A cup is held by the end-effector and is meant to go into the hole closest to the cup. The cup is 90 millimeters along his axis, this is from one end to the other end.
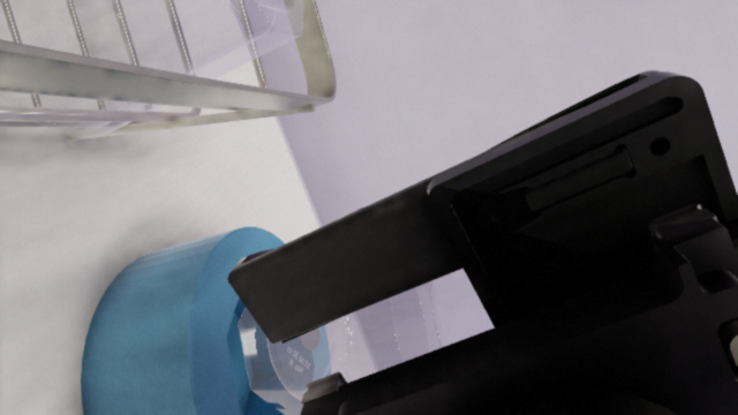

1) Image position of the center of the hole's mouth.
x=276, y=353
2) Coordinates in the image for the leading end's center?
x=296, y=337
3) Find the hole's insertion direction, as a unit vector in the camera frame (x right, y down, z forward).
[-0.93, 0.24, 0.28]
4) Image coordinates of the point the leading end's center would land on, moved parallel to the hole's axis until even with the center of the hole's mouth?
x=258, y=344
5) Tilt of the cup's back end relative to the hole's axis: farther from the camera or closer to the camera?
Closer
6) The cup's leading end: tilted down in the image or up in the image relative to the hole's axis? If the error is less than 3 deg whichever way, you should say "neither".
neither
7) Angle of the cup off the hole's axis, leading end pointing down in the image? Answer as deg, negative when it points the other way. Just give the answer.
-1
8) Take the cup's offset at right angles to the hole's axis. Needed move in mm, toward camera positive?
-15.2 mm
